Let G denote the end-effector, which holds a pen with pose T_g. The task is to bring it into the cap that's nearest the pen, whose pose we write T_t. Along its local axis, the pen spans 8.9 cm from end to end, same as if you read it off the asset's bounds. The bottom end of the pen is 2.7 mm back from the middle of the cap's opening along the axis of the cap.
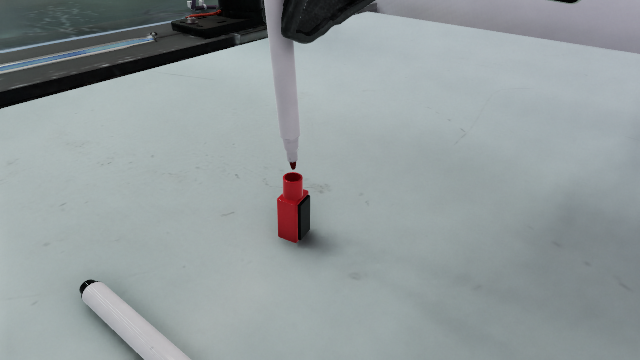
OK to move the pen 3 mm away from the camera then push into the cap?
Not yet. That move goes the wrong way. Swing the pen's back end 4° right and 3° away from the camera, pivoting on its bottom. Move the pen 3 mm towards the camera. Then slide it straight in.
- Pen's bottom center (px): (293, 168)
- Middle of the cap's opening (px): (292, 177)
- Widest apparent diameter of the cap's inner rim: 16 px
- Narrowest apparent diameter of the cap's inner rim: 9 px
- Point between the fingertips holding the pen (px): (304, 42)
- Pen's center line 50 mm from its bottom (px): (283, 62)
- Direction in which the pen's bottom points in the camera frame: [0.04, 0.80, 0.60]
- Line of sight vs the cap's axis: 57°
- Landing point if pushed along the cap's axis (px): (293, 173)
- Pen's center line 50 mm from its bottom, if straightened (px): (292, 60)
